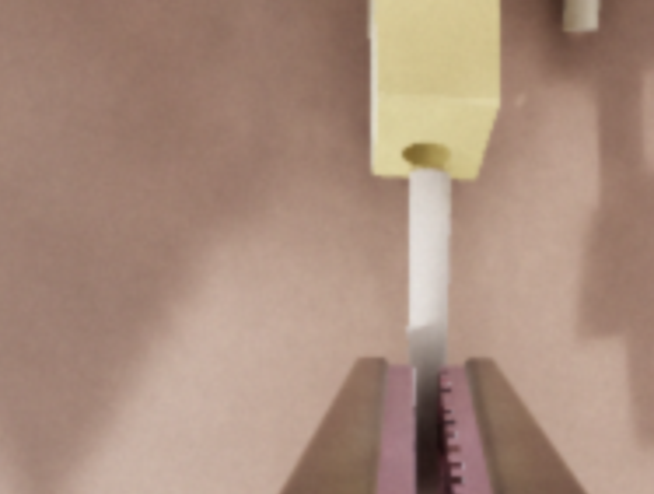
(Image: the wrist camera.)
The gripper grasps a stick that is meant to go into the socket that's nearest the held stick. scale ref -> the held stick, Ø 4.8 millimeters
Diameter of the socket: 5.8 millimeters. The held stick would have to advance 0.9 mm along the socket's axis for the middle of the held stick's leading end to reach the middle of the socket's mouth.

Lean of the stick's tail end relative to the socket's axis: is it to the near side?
no
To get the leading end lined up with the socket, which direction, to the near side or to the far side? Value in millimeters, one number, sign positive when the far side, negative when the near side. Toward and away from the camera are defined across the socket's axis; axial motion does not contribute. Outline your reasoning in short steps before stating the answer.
Leading end at [429, 174], socket at [426, 154]
Gap along the axis ≈ 0.9 mm
Pushed straight in, it lands at [429, 166]
Its miss has a component of 11.6 px to the far side
Scale that way ≈ 4.09 px/mm
Offset = 11.6 / 4.09 = 2.8 mm
Answer: -2.8
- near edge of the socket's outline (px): [426, 142]
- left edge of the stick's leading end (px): [409, 173]
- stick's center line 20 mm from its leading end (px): [427, 350]
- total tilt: 13°
